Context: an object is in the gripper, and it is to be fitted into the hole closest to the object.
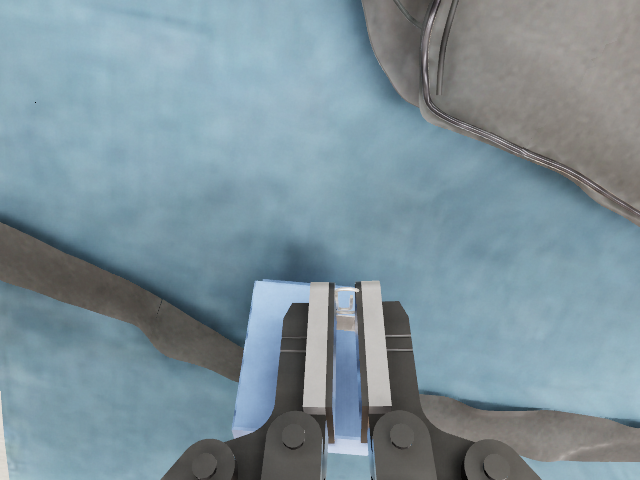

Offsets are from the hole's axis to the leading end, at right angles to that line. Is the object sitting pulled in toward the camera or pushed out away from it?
Pulled in toward the camera, 1.5 mm.

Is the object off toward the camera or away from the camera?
toward the camera

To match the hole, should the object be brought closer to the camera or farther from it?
Farther

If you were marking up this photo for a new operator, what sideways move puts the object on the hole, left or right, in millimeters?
Left, 0.9 mm

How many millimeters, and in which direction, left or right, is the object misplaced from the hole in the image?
0.9 mm, right

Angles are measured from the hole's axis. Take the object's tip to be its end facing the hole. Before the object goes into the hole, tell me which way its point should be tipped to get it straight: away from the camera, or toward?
Toward

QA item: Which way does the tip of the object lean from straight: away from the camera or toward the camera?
The tip leans 15° away from the camera.

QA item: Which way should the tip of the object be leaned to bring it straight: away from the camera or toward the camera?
The tip should be leaned 15° toward the camera.

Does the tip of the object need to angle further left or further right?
Further left
